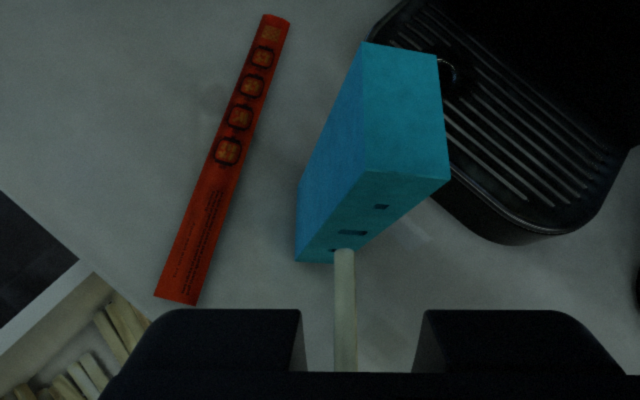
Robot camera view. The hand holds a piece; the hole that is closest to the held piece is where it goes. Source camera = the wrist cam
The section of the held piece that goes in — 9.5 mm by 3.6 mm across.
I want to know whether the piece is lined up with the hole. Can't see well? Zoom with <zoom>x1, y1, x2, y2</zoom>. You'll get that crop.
<zoom>270, 200, 390, 320</zoom>
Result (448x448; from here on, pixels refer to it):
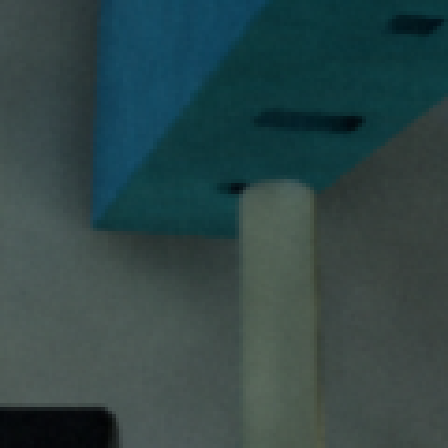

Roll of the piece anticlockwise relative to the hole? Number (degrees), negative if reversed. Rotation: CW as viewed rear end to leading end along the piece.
24

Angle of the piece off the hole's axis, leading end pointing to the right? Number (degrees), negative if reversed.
0

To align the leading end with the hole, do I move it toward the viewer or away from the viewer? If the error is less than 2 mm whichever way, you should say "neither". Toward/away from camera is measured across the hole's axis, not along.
away

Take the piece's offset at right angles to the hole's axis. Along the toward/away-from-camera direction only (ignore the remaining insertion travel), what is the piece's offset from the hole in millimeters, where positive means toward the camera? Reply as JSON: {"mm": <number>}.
{"mm": 6.8}
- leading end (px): (277, 182)
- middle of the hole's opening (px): (308, 121)
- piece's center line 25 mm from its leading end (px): (280, 400)
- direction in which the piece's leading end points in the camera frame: [0.01, -0.93, 0.37]
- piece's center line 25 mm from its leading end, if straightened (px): (279, 400)
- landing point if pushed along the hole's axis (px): (277, 105)
